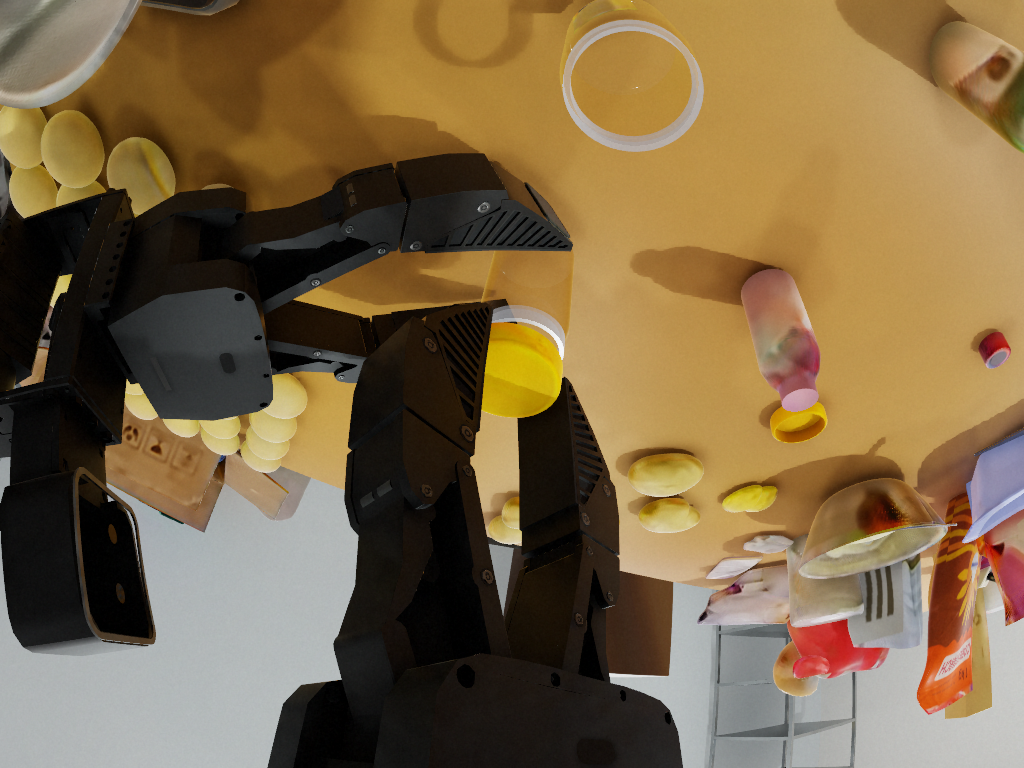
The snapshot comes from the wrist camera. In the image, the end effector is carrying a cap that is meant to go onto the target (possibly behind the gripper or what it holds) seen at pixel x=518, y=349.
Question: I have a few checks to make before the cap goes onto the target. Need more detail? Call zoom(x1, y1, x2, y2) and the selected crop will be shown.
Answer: zoom(400, 200, 610, 410)
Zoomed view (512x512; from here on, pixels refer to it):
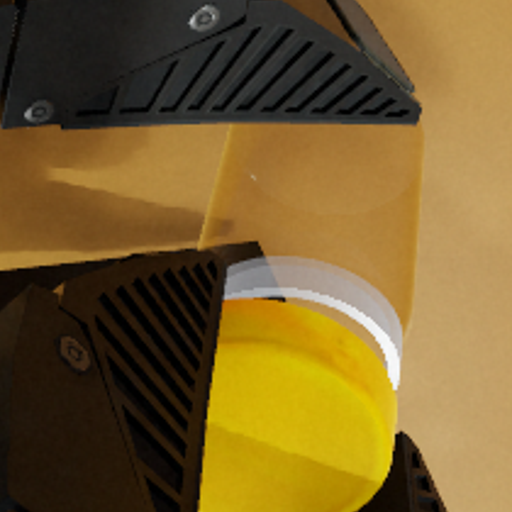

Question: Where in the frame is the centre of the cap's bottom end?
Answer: [266, 396]

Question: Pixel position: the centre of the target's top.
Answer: [289, 365]

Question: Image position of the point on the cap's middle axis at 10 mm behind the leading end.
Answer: [255, 439]

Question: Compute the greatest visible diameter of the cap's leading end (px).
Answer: 263 px

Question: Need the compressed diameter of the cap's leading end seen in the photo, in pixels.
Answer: 187 px

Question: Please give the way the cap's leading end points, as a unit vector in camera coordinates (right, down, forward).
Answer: [0.16, -0.72, 0.68]

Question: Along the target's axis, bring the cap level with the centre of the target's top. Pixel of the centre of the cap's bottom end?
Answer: [273, 355]

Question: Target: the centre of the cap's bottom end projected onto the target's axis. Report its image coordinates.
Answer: [283, 405]

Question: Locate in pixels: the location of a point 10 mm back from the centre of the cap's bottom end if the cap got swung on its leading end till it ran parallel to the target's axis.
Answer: [257, 444]

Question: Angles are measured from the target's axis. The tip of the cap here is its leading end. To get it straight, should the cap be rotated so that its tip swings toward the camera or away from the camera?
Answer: Toward the camera

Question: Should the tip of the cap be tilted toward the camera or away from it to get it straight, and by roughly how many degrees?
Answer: Toward the camera, 6.6°

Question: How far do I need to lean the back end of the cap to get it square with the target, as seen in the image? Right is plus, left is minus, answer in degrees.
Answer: 2.2°

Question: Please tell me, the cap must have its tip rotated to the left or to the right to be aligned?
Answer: To the left.

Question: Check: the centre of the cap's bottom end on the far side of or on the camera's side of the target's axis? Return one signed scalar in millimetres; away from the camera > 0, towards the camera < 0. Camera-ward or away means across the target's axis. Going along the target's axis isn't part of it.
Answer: -1.7

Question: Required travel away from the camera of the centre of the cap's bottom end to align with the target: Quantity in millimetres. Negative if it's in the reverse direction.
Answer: 1.7

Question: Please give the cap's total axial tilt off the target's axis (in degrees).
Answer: 7.0°
